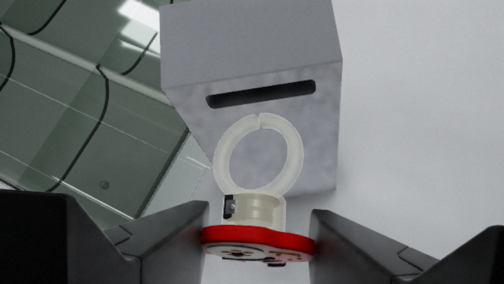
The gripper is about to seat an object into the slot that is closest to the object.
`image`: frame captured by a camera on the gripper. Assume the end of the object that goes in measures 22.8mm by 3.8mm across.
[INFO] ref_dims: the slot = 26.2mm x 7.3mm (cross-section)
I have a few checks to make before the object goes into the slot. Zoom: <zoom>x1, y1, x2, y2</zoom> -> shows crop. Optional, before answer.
<zoom>150, 4, 430, 284</zoom>
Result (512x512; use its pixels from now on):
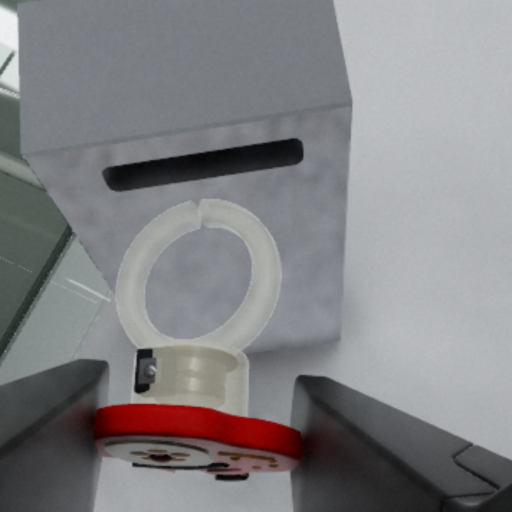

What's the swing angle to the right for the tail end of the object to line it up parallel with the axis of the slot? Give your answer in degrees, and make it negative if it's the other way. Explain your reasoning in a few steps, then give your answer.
Leading end at [200, 203]
30 mm back along its center line: [188, 423]
If it were straight, that would be at [225, 423]
The difference has a component of 36.5 px to the left
At about 8.17 px/mm, that's 36.5 / 8.17 = 4.5 mm
Its tail end leans asin(4.5 / 30) = 9° that way, so its leading end points to the right
=> 9

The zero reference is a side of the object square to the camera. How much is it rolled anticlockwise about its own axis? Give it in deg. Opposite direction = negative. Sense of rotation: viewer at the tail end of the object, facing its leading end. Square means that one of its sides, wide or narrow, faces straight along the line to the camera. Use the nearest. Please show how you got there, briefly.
Across its leading end, its midline runs from [163, 209] to [239, 197]
Square to the camera, that would run from [158, 201] to [242, 205]
So it's rolled about 26° anticlockwise
=> 26

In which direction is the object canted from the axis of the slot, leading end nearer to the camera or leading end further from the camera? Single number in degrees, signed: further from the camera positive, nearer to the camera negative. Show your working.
If it were straight, the object would be seen about 64° from end-on
It's seen about 63° from end-on
Its tail end leans 64 - 63 = 1° nearer to the camera, so its leading end points further from the camera
=> 1

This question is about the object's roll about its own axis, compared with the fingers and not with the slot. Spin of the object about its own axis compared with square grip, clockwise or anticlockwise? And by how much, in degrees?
anticlockwise, 27°

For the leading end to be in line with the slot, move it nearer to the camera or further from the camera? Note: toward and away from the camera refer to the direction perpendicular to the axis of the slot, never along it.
nearer

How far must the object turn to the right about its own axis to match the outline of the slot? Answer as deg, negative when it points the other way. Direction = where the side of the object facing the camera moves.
17

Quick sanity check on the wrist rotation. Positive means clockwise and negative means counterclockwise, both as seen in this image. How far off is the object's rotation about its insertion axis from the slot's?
-17°
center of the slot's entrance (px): [203, 166]
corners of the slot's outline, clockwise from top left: [98, 168], [302, 136], [304, 163], [111, 193]
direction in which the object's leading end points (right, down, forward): [0.06, -0.91, 0.40]
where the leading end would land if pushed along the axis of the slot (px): [198, 186]
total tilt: 9°
